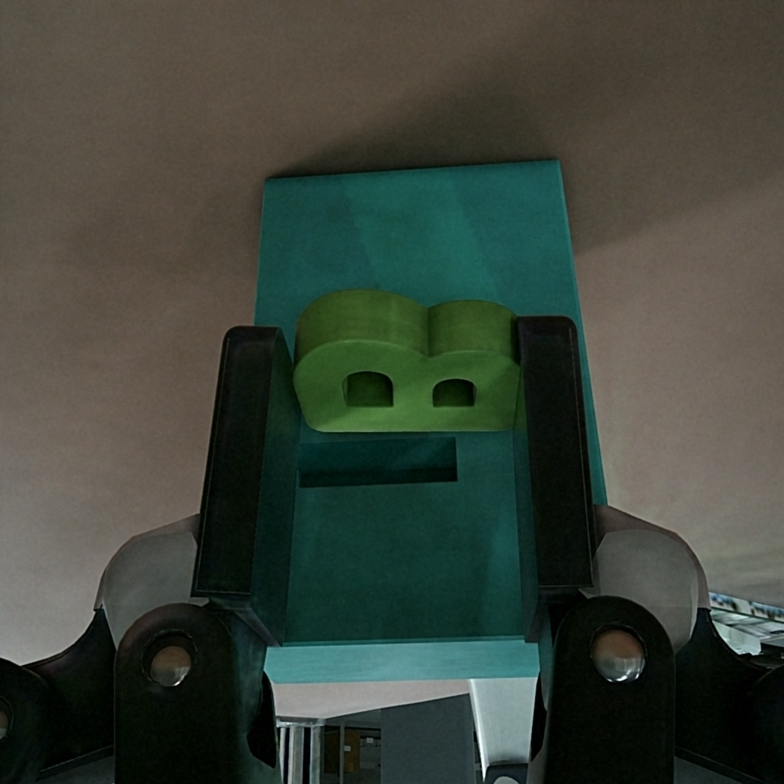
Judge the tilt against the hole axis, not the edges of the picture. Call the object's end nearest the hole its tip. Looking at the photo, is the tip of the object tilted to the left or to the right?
To the left.
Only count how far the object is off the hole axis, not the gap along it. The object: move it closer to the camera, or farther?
Farther
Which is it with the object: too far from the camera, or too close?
Too close to the camera, 6.0 mm.
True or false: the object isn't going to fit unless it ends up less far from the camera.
False
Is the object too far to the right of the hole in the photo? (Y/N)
Y
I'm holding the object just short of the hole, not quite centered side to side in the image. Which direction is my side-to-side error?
Rightward.
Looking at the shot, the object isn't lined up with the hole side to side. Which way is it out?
Right
